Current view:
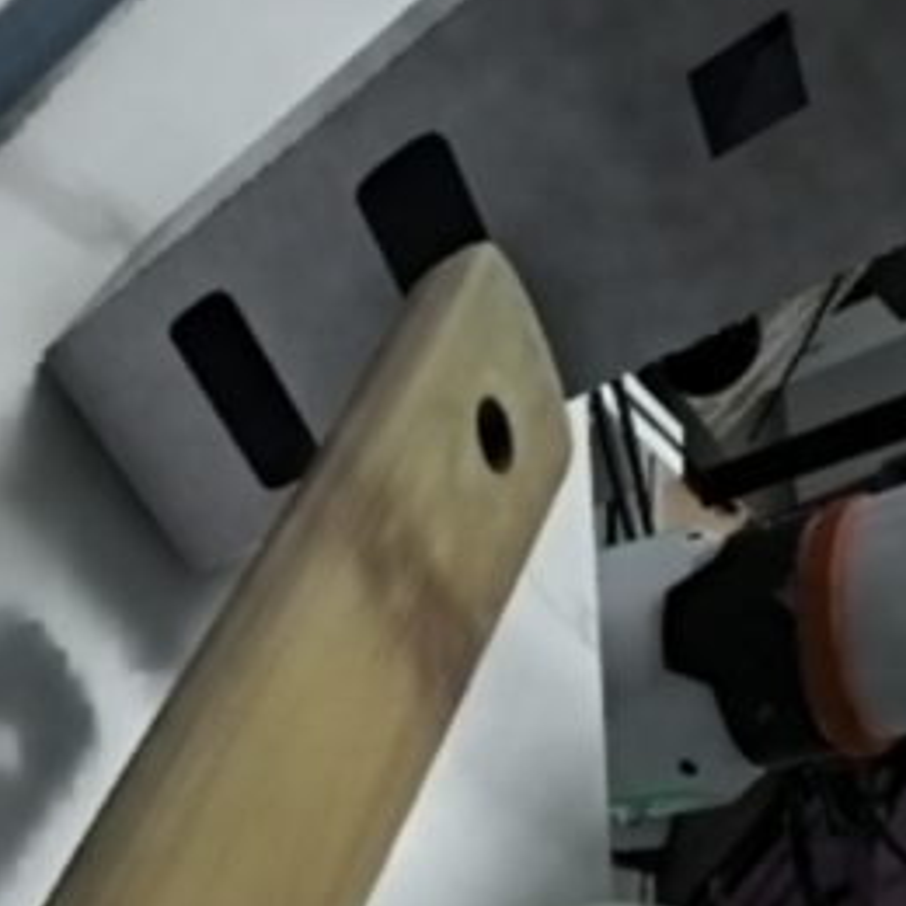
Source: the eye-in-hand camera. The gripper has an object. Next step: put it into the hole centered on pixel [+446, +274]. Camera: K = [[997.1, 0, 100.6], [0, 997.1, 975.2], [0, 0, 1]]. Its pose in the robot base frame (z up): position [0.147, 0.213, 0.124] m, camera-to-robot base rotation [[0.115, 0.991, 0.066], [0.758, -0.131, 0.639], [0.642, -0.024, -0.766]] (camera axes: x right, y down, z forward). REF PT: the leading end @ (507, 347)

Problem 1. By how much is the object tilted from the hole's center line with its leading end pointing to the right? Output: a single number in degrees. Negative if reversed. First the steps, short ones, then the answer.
Leading end at (507, 347)
50 mm back along its center line: (343, 653)
If it were straight, that would be at (342, 651)
The difference has a component of 1.7 px to the right
At about 11.37 px/mm, that's 1.7 / 11.37 = 0.1 mm
Its back end leans asin(0.1 / 50) = 0° that way
Final answer: 0
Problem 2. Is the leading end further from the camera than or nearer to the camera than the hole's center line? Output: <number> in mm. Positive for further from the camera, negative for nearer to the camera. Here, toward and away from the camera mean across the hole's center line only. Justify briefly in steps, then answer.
Leading end at (507, 347), hole at (446, 274)
Gap along the axis ≈ 19.2 mm
Pushed straight in, it lands at (556, 259)
Its miss has a component of 69.0 px nearer to the camera
Scale that way ≈ 9.65 px/mm
Offset = 69.0 / 9.65 = 7.2 mm
Final answer: -7.2
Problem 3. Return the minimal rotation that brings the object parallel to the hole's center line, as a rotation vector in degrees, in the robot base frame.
[0, 0, 0]
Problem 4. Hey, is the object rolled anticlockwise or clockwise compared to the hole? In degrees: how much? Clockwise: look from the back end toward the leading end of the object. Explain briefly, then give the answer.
Across its leading end, its midline runs from (474, 266) to (538, 422)
Matched to the hole, that would run from (472, 267) to (540, 421)
So it's rolled about 2° clockwise
Final answer: 2° clockwise
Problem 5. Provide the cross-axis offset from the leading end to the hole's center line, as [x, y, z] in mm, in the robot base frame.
[-3.5, -3.5, -11.6]
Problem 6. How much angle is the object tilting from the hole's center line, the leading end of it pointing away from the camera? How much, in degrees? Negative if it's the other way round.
0
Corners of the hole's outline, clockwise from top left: (348, 187), (438, 119), (540, 357), (453, 401)
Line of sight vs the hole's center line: 28°
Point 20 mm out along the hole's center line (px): (391, 362)
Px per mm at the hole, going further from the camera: 9.2
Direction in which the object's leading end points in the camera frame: [0.45, -0.79, 0.41]
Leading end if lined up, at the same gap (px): (393, 358)
